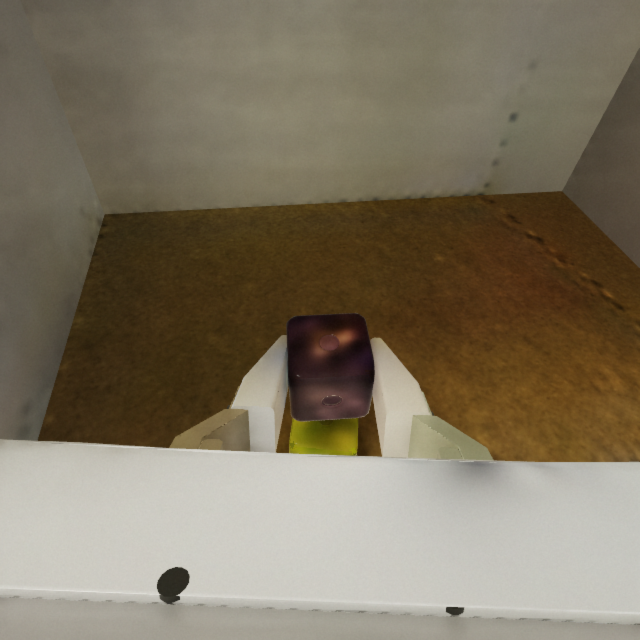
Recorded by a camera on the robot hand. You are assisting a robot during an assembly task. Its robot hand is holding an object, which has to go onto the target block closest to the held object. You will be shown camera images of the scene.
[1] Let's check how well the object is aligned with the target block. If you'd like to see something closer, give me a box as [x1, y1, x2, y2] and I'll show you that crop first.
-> [240, 310, 390, 460]
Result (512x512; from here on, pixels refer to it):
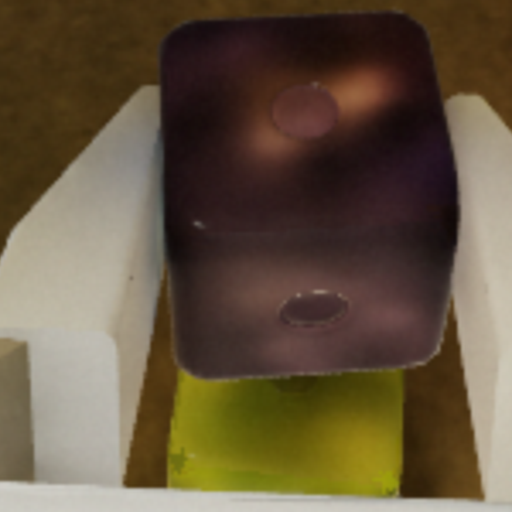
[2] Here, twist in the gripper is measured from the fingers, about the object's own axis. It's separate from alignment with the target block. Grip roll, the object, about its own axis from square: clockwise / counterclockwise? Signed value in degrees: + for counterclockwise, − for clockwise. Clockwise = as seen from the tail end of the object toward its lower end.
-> 6.7
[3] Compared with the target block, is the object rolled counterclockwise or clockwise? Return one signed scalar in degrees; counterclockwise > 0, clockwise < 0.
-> 9.6
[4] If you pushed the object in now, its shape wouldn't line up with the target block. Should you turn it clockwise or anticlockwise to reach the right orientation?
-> Turn it clockwise.
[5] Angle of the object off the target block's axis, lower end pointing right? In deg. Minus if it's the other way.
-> 1.1
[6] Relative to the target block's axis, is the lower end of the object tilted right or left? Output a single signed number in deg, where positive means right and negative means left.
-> 1.1
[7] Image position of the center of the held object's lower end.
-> (297, 269)
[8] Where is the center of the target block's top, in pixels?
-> (290, 368)
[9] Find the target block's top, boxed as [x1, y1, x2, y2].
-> [169, 266, 400, 481]
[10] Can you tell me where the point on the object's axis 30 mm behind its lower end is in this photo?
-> (303, 138)
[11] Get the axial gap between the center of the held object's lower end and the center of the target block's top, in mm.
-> 28.0 mm
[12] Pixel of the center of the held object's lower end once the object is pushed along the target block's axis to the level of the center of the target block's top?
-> (288, 367)
